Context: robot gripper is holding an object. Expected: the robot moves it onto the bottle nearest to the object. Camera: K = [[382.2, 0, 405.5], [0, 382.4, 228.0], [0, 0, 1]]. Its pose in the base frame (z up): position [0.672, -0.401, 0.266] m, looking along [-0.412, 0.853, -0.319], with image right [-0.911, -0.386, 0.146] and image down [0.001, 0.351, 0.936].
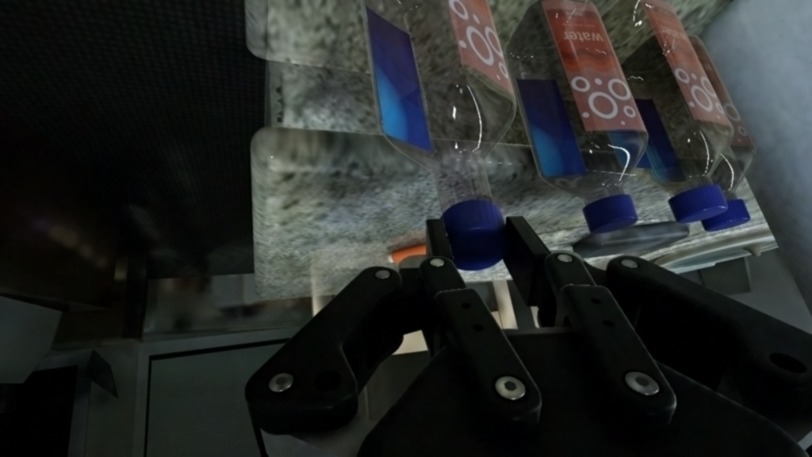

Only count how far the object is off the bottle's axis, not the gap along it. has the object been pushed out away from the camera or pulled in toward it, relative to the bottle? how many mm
pulled in toward the camera, 3 mm
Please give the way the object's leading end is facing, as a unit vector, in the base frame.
[-0.27, 0.38, -0.88]
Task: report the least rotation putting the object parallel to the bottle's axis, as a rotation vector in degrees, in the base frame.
[-23, -16, 0]
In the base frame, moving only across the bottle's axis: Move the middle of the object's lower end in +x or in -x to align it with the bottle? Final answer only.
-x
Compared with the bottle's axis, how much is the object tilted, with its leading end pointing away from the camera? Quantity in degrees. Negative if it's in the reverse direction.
28
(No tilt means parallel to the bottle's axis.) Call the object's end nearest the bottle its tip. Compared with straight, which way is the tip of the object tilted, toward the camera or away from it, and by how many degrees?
Away from the camera, 28°
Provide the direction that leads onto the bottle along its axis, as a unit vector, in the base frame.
[0.00, 0.00, -1.00]
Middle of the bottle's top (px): (466, 206)
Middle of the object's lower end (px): (470, 224)
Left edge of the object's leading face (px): (438, 231)
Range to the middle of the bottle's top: 18.9 cm
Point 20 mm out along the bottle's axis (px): (474, 244)
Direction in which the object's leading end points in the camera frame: [-0.03, -0.70, 0.72]
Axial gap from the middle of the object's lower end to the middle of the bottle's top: 11 mm
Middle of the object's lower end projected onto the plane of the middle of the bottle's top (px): (466, 204)
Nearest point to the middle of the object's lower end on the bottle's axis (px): (470, 226)
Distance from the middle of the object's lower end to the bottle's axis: 3 mm
